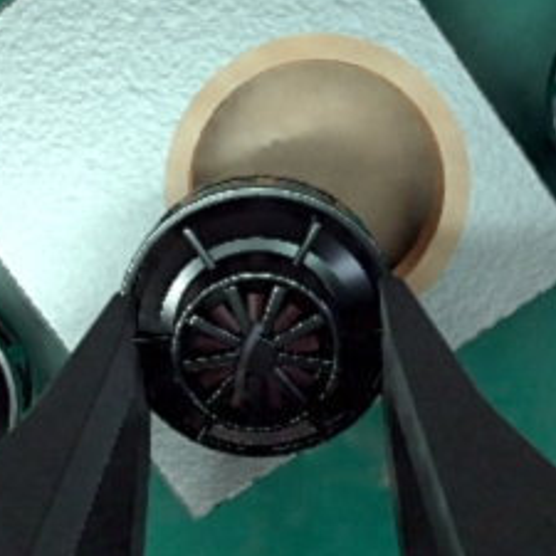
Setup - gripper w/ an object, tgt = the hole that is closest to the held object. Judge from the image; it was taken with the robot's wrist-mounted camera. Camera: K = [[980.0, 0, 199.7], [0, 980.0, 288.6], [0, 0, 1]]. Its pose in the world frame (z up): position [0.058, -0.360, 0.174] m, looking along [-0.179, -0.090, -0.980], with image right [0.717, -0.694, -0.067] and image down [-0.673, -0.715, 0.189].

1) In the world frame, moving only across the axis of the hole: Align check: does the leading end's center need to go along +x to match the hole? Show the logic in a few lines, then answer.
Move right ≈ 8.4 mm, along [0.72, -0.70, 0.00]
Move down in the image ≈ -16.0 mm, along [-0.70, -0.72, 0.00]
x: 8.4 × 0.72 + -16.0 × -0.7 = 17.2 mm
Answer: Yes
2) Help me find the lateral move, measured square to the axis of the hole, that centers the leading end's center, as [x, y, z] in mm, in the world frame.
[17.1, 5.7, 0.0]
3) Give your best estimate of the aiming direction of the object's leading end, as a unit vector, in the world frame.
[0.05, 0.04, -1.00]
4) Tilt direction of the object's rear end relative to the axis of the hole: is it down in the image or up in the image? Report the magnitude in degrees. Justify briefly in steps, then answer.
Leading end at (259, 300)
30 mm back along its center line: (255, 365)
If it were straight, that would be at (257, 349)
The difference has a component of 16.1 px down in the image
At about 8.02 px/mm, that's 16.1 / 8.02 = 2.0 mm
Its rear end leans asin(2.0 / 30) = 4° that way, so its leading end points up in the image
Answer: Down, 4 degrees
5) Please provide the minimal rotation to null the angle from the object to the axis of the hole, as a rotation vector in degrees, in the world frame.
[-3, 3, 0]
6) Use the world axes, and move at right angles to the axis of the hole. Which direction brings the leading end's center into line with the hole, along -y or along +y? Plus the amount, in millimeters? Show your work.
Move right ≈ 8.4 mm, along [0.72, -0.70, 0.00]
Move down in the image ≈ -16.0 mm, along [-0.70, -0.72, 0.00]
y: 8.4 × -0.7 + -16.0 × -0.72 = 5.6 mm
Answer: +y, 5.6 mm
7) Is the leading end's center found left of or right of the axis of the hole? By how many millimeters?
Left, 8.4 mm
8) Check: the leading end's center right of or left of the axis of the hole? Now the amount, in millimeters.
Left, 8.4 mm
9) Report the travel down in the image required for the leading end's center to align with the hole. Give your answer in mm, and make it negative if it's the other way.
-16.0
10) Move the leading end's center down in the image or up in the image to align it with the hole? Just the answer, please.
Up
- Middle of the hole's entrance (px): (315, 190)
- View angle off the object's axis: 15 degrees
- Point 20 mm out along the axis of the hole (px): (322, 203)
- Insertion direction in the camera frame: [0.07, -0.19, 0.98]
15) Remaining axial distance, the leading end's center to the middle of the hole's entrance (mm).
Can't tell exactly from nearly end-on: about 3 to 20 mm. A look from the side would help.
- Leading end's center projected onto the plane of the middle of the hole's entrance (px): (259, 292)
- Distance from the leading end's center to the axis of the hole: 18.0 mm
